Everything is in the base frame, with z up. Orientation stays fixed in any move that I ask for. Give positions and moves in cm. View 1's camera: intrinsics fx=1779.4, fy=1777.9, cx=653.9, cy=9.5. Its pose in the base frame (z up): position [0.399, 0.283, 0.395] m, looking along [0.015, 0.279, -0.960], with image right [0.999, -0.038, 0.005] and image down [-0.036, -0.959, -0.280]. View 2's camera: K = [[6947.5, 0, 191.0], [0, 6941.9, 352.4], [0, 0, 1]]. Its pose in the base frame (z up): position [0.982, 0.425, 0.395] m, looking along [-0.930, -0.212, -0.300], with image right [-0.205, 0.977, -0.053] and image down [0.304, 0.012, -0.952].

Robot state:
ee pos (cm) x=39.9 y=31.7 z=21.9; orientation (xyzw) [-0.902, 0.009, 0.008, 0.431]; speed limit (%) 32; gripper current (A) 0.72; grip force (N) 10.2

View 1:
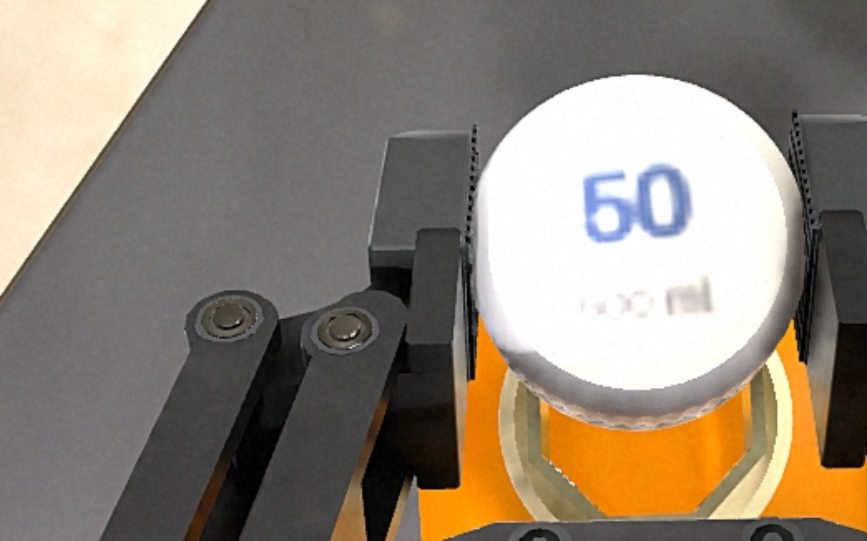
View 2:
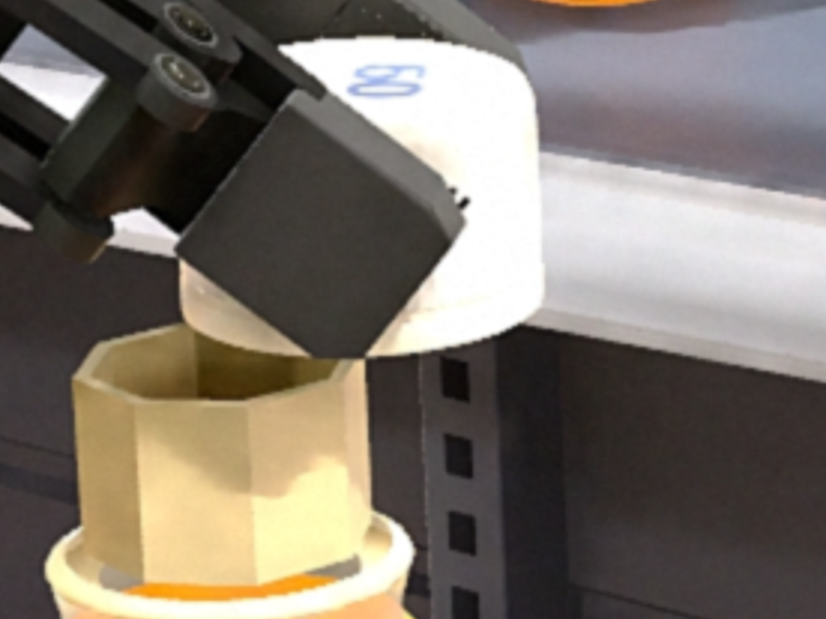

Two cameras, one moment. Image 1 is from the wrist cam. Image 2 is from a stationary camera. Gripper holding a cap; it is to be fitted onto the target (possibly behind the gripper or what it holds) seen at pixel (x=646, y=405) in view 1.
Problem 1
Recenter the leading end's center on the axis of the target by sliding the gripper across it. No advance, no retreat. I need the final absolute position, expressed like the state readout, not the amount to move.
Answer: x=40.0 y=30.4 z=21.9
